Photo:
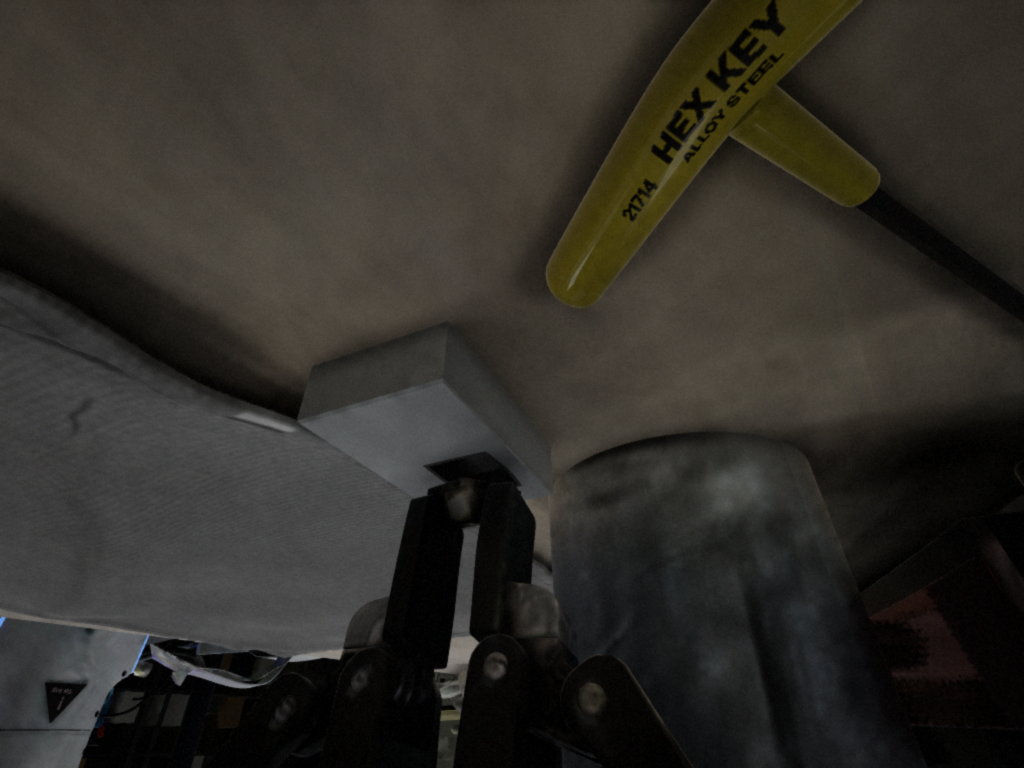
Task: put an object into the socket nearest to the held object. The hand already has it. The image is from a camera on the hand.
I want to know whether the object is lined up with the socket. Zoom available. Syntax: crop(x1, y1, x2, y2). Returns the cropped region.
crop(410, 390, 570, 550)
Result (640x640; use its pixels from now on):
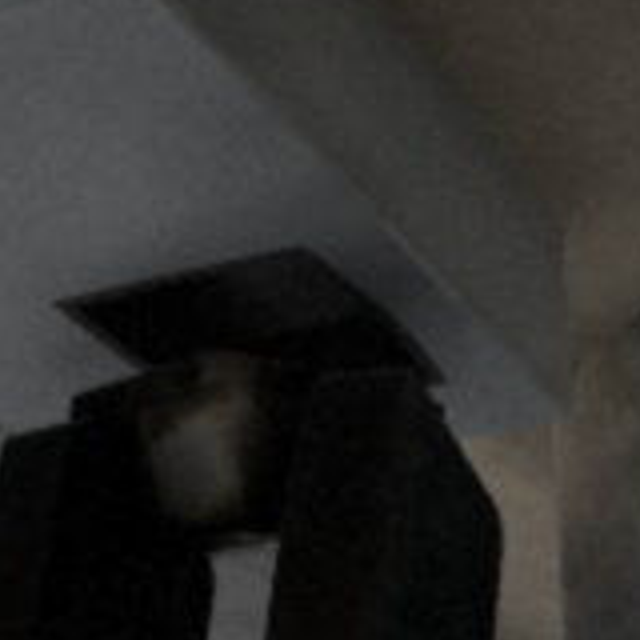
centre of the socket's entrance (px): [263, 343]
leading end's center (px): [263, 398]
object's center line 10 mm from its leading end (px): [257, 544]
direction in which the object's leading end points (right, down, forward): [0.01, -0.89, 0.45]
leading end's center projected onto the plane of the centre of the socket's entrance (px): [266, 322]
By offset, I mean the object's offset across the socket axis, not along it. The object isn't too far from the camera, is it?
No, it isn't.
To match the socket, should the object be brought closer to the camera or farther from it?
Farther
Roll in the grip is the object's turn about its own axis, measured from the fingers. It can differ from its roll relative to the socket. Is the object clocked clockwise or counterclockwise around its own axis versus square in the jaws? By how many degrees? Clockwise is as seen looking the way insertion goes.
27 degrees counterclockwise
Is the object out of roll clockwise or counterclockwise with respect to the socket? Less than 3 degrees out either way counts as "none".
counterclockwise
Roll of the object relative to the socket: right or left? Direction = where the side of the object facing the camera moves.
left
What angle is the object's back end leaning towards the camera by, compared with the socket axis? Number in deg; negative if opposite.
-9
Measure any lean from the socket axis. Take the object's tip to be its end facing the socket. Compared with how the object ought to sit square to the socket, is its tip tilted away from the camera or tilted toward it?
Toward it
